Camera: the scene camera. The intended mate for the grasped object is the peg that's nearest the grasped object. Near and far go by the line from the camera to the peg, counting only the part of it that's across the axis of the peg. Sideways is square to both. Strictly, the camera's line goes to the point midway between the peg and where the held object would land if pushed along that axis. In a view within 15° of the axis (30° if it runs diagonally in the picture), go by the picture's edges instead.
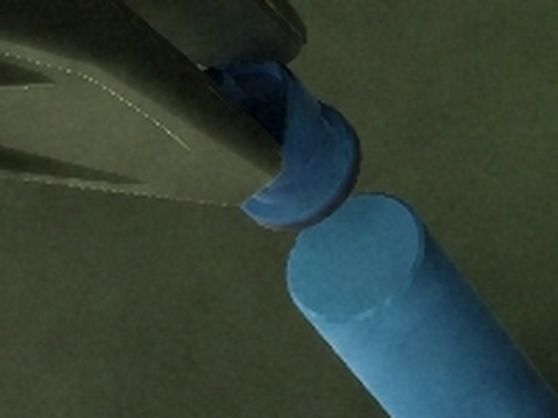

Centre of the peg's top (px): (353, 255)
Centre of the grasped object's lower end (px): (300, 170)
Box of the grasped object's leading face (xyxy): [238, 108, 363, 233]
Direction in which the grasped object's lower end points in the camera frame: [0.37, 0.43, 0.82]
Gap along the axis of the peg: 9 mm
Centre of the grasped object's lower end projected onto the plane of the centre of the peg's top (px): (335, 213)
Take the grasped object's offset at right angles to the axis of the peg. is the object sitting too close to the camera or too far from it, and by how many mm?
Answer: too far from the camera, 6 mm
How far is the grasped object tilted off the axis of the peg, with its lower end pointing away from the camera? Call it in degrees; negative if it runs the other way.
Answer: 6
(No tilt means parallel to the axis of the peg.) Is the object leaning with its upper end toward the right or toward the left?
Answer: Its upper end is leaning toward the left.
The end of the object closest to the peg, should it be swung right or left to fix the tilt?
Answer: It should be swung left.
